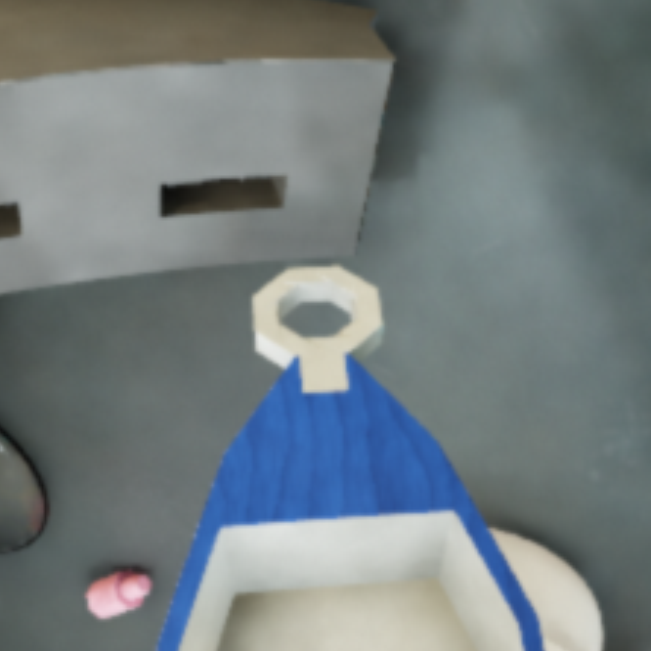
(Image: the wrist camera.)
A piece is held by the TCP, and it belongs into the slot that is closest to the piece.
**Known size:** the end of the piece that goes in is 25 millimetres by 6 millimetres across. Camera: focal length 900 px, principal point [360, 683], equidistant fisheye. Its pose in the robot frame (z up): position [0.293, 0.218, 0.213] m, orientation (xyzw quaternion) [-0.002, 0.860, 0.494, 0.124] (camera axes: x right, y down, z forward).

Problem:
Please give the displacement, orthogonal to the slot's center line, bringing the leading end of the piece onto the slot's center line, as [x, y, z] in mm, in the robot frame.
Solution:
[10.9, -8.6, 7.2]

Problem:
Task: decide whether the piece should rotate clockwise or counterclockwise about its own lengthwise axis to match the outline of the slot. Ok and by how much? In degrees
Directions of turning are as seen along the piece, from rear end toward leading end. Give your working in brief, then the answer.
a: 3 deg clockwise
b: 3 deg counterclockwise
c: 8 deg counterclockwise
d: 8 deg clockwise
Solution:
Across its leading end, its midline runs from [281, 278] to [345, 274]
Matched to the slot, that would run from [281, 275] to [344, 278]
So it's rolled about 8° counterclockwise
Answer: d

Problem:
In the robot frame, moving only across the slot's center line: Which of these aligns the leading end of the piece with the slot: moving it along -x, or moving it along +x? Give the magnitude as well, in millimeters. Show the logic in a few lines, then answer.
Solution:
Move right ≈ -12.0 mm, along [-0.89, -0.11, -0.44]
Move to the far side ≈ -10.1 mm, along [-0.03, 0.98, -0.19]
x: -12.0 × -0.89 + -10.1 × -0.03 = 11.0 mm
Answer: +x, 11.0 mm

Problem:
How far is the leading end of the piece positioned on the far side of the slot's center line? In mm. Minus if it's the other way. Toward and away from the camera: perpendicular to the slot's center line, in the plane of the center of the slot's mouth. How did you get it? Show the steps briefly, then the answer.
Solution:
Leading end at [313, 276], slot at [223, 195]
Gap along the axis ≈ 25.3 mm
Pushed straight in, it lands at [286, 210]
Its miss has a component of 35.2 px to the far side
Scale that way ≈ 3.47 px/mm
Offset = 35.2 / 3.47 = 10.1 mm
Answer: 10.1

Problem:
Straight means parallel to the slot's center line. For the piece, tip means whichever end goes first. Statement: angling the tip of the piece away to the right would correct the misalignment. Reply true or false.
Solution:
false

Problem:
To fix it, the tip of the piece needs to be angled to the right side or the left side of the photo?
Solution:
It needs to be angled to the left side.

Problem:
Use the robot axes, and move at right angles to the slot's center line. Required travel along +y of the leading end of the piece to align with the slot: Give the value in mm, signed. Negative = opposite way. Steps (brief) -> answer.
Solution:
Move right ≈ -12.0 mm, along [-0.89, -0.11, -0.44]
Move to the far side ≈ -10.1 mm, along [-0.03, 0.98, -0.19]
y: -12.0 × -0.11 + -10.1 × 0.98 = -8.6 mm
Answer: -8.6

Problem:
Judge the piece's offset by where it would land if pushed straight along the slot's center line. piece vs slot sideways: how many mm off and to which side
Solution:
12.0 mm, right

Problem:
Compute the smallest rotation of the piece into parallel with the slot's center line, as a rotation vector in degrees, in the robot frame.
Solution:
[2, -10, 3]

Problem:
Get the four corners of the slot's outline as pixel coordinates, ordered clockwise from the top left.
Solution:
[160, 184], [287, 175], [283, 207], [160, 217]

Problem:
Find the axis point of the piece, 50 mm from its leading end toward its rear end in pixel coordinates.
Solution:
[332, 470]

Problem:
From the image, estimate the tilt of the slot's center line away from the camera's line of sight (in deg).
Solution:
35 deg

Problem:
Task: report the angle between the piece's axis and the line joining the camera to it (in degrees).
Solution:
44 deg

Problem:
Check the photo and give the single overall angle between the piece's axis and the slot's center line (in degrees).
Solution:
11 deg
